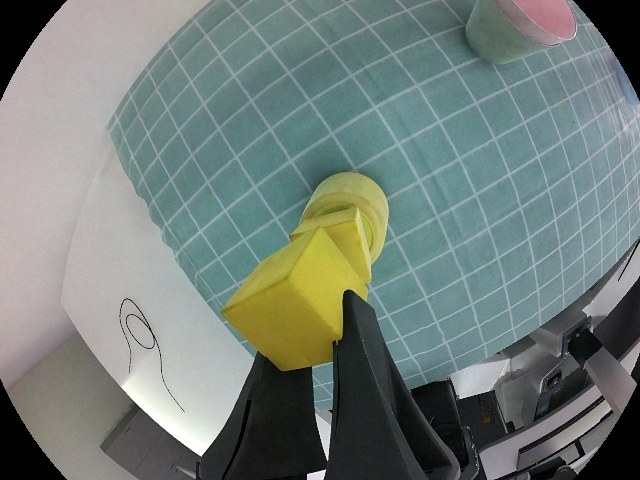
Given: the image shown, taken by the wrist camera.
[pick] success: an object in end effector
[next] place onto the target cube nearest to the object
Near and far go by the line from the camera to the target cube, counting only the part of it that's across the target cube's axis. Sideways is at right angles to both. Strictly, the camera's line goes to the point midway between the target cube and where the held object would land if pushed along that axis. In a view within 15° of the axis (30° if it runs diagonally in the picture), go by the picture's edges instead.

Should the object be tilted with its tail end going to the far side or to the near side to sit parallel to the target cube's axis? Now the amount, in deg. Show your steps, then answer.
If it were straight, the object would be seen about 30° from end-on
It's seen about 39° from end-on
Its tail end leans 39 - 30 = 9° to the far side, so its leading end points to the near side
Final answer: Near side, 9°
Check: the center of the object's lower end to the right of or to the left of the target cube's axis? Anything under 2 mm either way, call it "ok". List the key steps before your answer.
Leading end at (312, 275), target cube at (330, 260)
Gap along the axis ≈ 20.6 mm
Pushed straight on, it lands at (321, 257)
Its miss has a component of 9.4 px left
Scale that way ≈ 1.99 px/mm
Offset = 9.4 / 1.99 = 4.7 mm
Final answer: Left
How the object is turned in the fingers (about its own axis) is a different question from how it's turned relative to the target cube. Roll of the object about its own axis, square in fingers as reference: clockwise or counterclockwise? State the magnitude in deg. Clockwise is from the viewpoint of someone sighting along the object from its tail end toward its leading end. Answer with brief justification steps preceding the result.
Across its leading end, its midline runs from (287, 244) to (335, 303)
Square in the fingers, that would run from (288, 243) to (334, 303)
So it's rolled about 2° counterclockwise
Final answer: Counterclockwise, 2°
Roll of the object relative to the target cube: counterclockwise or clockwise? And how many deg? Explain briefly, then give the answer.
Across its leading end, its midline runs from (287, 244) to (335, 303)
Matched to the target cube, that would run from (298, 240) to (324, 305)
So it's rolled about 18° counterclockwise
Final answer: Counterclockwise, 18°
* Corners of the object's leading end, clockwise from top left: (260, 261), (320, 223), (368, 289), (306, 314)
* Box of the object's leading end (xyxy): [260, 223, 368, 314]
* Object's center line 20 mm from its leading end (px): (297, 306)
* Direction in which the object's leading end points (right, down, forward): [0.24, -0.44, 0.86]
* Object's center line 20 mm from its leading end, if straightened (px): (300, 300)
